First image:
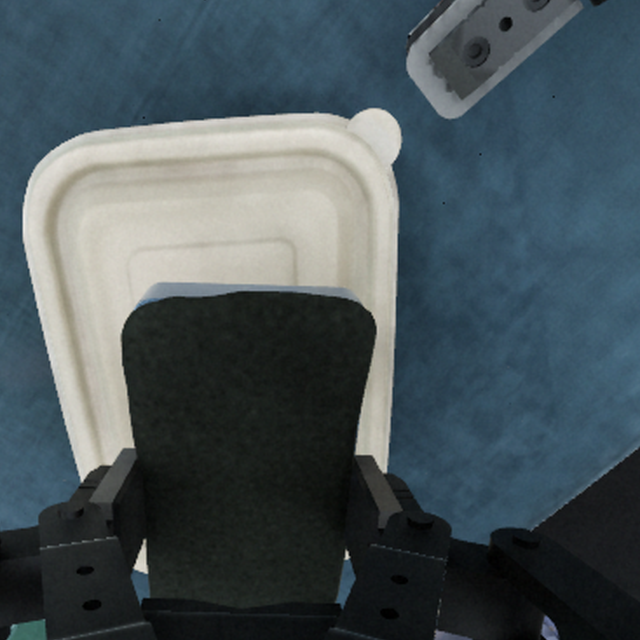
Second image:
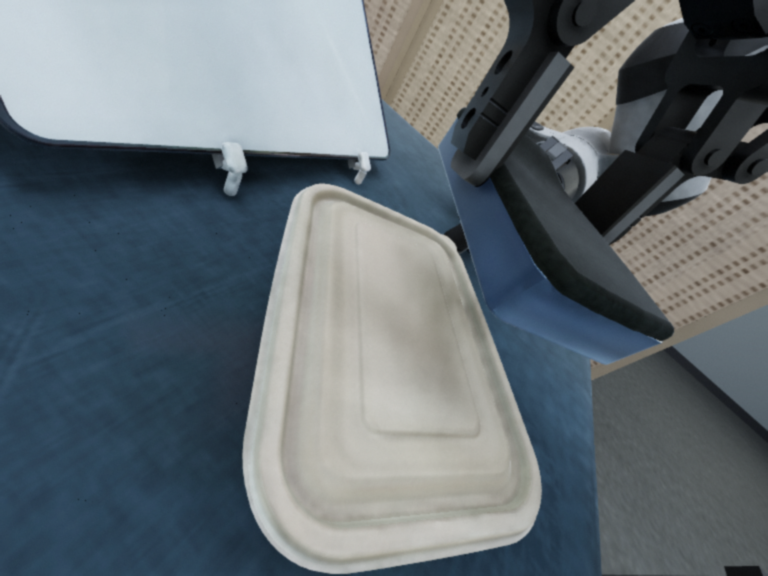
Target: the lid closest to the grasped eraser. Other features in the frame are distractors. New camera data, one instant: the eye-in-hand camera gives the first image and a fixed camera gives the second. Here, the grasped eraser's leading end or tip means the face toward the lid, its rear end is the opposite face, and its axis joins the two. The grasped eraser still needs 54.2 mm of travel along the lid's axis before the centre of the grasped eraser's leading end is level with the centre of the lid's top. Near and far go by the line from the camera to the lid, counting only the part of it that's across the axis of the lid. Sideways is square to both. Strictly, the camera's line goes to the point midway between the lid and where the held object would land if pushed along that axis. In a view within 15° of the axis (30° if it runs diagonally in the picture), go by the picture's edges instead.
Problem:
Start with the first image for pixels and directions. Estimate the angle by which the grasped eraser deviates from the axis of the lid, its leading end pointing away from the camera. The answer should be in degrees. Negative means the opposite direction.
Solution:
-1
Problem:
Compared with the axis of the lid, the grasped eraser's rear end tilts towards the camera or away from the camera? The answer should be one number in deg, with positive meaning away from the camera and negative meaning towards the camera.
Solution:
1
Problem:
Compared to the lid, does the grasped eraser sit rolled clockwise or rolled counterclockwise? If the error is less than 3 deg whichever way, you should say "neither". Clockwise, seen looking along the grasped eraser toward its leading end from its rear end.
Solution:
clockwise
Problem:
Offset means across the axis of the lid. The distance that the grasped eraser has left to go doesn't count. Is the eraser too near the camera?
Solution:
Yes
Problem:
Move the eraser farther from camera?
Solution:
Yes
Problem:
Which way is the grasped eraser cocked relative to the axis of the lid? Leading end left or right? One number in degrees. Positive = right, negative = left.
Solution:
-1
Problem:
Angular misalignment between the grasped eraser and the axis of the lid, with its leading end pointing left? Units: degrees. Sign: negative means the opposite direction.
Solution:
1
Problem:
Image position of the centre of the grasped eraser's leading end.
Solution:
[247, 467]
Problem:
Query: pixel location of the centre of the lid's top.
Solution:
[223, 402]
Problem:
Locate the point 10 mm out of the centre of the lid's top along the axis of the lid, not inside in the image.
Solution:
[221, 414]
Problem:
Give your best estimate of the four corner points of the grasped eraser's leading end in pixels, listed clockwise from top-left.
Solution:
[142, 279], [362, 286], [323, 603], [163, 599]
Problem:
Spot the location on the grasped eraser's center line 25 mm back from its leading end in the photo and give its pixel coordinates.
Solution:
[245, 522]
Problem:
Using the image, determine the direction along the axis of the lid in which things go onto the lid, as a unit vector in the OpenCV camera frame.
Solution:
[0.02, -0.49, 0.87]
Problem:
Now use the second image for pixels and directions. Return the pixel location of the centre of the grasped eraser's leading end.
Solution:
[503, 231]
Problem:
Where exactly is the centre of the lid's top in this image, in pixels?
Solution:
[410, 309]
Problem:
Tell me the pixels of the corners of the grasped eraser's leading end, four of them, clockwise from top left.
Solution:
[435, 144], [511, 194], [611, 369], [487, 317]
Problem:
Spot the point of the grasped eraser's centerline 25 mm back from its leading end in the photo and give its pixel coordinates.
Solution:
[558, 181]
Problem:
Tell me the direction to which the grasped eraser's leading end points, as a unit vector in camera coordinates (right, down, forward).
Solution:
[-0.51, 0.59, 0.63]
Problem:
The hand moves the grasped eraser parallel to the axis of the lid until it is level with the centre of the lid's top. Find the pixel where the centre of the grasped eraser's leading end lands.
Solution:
[425, 306]
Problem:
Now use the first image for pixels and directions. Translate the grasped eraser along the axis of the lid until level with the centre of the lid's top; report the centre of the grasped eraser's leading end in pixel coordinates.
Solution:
[251, 388]
